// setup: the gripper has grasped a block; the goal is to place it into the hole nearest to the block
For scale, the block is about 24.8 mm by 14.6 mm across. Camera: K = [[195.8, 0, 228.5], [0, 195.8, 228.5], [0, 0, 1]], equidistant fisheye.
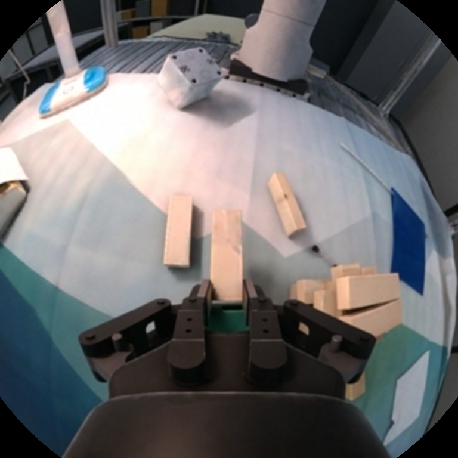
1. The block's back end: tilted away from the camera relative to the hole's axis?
yes
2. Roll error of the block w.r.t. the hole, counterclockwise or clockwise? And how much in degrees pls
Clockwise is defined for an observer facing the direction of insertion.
13 degrees clockwise
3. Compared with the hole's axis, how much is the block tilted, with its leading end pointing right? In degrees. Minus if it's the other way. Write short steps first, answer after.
Leading end at (227, 300)
50 mm back along its center line: (227, 240)
If it were straight, that would be at (228, 237)
The difference has a component of 1.2 px left
At about 1.23 px/mm, that's 1.2 / 1.23 = 1.0 mm
Its back end leans asin(1.0 / 50) = 1° that way, so its leading end points right
Answer: 1
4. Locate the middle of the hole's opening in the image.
(238, 307)
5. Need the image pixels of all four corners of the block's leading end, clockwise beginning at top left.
(209, 300), (212, 300), (242, 300), (242, 300)
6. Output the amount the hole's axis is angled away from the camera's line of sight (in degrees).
76
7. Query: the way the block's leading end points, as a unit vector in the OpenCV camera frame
[-0.01, 0.94, -0.35]
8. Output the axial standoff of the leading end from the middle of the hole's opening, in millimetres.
6.4
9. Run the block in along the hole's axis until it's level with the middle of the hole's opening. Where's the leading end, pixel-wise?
(226, 308)
